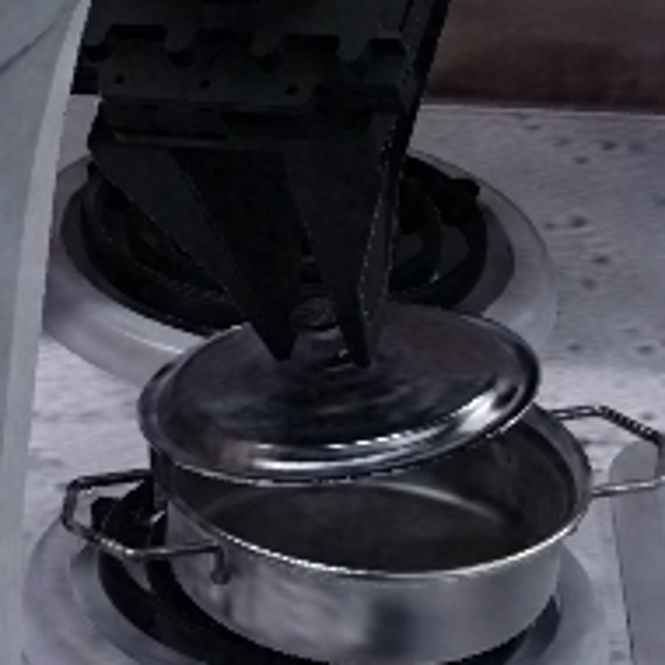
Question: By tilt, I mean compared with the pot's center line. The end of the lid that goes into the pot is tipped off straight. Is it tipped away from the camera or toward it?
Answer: toward

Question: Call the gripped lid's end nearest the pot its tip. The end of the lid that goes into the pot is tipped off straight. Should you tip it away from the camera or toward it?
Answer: away

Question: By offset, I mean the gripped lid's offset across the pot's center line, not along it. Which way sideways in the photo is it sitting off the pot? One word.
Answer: left

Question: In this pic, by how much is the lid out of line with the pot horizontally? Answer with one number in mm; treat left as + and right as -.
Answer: +9 mm

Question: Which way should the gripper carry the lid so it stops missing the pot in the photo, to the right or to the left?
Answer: It should carry it to the right.

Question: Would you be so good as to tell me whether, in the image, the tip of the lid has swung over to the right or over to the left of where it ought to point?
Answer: It has swung 11° over to the right.

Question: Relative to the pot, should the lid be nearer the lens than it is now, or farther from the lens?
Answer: Nearer

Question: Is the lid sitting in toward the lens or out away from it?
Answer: out
